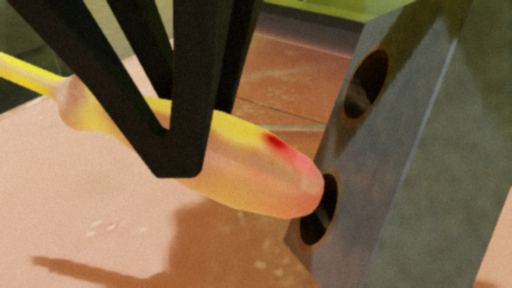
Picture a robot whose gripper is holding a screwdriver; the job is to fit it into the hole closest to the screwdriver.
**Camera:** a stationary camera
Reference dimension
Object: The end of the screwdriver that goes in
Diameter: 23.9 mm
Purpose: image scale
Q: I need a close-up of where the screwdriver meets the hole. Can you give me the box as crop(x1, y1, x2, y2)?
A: crop(170, 58, 400, 288)
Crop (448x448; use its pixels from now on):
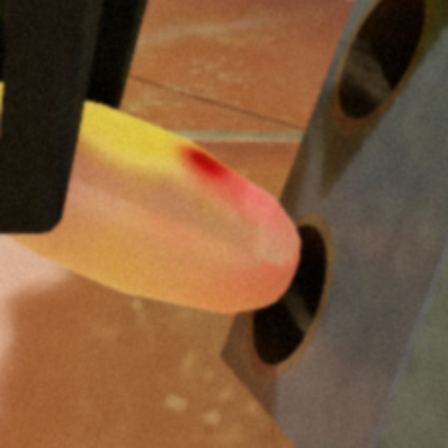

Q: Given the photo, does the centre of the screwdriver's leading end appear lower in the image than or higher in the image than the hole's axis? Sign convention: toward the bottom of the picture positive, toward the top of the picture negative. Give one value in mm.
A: -3.6

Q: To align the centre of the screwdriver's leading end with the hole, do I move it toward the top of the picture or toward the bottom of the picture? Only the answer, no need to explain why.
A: down

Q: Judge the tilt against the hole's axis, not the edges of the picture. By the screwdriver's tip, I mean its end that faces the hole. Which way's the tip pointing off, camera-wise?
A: Toward the camera.

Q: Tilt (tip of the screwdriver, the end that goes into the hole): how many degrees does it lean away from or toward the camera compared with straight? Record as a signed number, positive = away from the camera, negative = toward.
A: -17°

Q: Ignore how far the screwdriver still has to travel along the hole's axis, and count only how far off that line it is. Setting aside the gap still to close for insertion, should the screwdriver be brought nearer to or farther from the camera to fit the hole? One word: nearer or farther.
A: farther
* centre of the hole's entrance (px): (287, 293)
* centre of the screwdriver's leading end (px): (294, 273)
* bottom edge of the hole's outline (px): (264, 363)
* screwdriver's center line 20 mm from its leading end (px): (183, 227)
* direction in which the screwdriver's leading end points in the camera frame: [0.92, 0.38, -0.06]
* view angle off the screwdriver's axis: 82°
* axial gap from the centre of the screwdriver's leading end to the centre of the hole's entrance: 1.0 mm
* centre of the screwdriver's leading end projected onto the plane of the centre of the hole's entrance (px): (299, 275)
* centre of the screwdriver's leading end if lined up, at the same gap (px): (281, 291)
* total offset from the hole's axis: 4.3 mm
